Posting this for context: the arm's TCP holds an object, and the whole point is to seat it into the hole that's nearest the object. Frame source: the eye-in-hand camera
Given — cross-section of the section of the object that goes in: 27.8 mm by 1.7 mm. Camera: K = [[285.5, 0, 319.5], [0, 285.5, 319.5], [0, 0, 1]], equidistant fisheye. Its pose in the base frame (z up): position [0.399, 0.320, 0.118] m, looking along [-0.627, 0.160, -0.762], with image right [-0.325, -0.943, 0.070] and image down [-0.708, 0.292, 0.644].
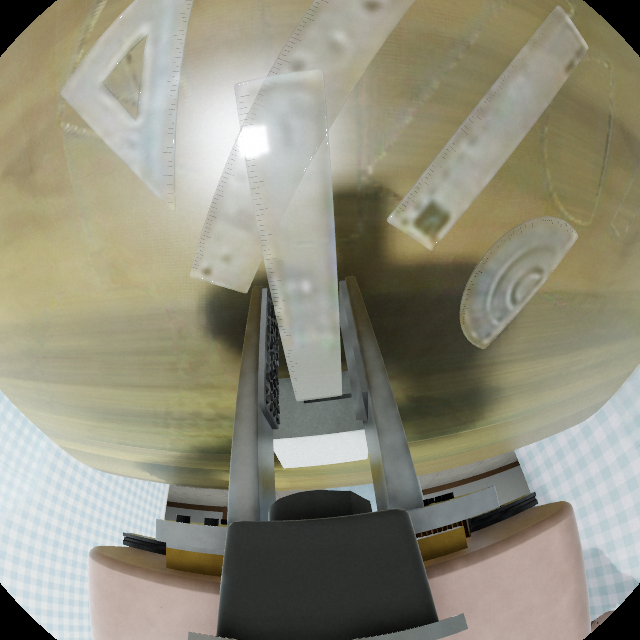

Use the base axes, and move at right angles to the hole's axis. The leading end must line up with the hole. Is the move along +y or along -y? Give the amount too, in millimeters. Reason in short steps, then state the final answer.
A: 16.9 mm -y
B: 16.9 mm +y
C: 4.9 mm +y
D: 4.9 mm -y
Move right ≈ 5.1 mm, along [-0.24, -0.97, -0.04]
Move farther from the camera ≈ 0.0 mm, along [0.01, 0.04, -1.00]
y: 5.1 × -0.97 + 0.0 × 0.04 = -4.9 mm
=> D
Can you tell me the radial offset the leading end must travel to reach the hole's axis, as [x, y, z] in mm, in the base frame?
[-1.2, -5.0, -0.2]
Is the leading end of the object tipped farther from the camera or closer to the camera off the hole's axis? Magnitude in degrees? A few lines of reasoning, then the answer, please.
If it were straight, the object would be seen about 34° from end-on
It's seen about 34° from end-on
Its back end leans 34 - 34 = 0°
=> 0°
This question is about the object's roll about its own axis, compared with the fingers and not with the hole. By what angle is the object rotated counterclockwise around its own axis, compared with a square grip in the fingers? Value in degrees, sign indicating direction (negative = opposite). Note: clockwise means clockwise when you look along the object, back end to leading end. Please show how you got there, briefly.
Across its leading end, its midline runs from (297, 400) to (340, 395)
Square in the fingers, that would run from (297, 400) to (340, 395)
So it's rolled about 0°
=> 0
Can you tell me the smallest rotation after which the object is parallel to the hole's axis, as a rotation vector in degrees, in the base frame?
[0, 0, 1]
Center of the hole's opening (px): (327, 398)
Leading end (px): (319, 398)
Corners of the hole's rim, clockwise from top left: (303, 398), (351, 393), (352, 397), (303, 403)
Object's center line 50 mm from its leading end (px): (310, 339)
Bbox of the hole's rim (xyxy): [303, 393, 352, 403]
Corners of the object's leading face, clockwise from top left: (297, 399), (340, 394), (341, 396), (297, 401)
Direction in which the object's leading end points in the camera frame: [0.08, 0.76, 0.65]
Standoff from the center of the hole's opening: 1.5 mm
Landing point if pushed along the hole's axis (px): (319, 399)
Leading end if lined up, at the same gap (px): (327, 397)
